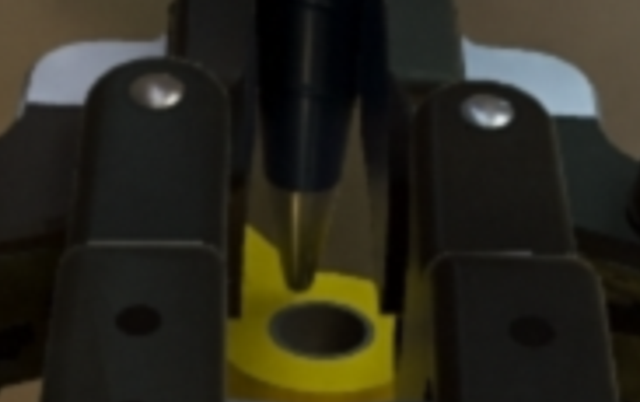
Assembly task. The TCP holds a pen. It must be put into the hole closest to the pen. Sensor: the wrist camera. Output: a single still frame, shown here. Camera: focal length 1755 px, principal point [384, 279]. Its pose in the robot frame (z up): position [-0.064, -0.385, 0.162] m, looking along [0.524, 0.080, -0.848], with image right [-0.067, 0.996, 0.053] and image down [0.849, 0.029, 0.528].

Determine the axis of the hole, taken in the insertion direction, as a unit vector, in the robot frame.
[1.00, 0.00, 0.00]
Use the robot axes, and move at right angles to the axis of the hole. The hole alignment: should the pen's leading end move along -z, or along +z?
+z
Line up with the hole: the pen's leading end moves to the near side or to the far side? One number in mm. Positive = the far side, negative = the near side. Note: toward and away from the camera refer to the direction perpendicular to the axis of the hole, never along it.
-4
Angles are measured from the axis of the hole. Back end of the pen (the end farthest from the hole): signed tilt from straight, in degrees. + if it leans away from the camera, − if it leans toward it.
-4°
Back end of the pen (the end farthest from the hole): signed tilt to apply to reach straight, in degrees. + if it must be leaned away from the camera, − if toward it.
4°
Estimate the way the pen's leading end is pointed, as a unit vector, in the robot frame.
[1.00, 0.01, -0.08]
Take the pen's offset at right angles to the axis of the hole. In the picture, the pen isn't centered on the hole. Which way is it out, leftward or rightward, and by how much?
Leftward, 3 mm
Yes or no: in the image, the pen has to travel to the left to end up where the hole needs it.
No
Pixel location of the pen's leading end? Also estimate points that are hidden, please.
[298, 286]
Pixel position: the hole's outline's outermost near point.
[320, 355]
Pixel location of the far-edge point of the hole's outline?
[322, 305]
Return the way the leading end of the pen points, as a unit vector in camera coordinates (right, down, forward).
[-0.06, 0.81, 0.59]
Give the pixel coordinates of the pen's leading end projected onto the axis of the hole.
[322, 306]
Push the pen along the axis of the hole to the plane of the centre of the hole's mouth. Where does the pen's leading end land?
[297, 309]
